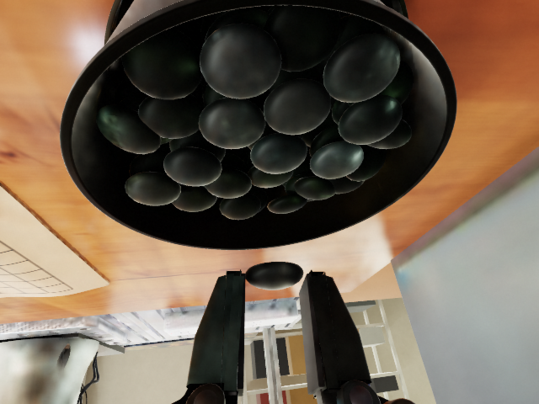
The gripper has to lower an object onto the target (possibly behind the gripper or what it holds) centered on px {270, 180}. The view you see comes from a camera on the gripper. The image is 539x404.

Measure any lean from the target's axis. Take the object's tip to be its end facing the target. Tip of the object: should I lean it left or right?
Left.
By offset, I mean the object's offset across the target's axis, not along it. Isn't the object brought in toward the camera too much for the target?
Yes
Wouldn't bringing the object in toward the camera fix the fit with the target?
No
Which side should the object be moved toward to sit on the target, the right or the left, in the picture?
right
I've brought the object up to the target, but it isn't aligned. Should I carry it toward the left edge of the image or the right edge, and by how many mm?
The right edge, 3.0 mm
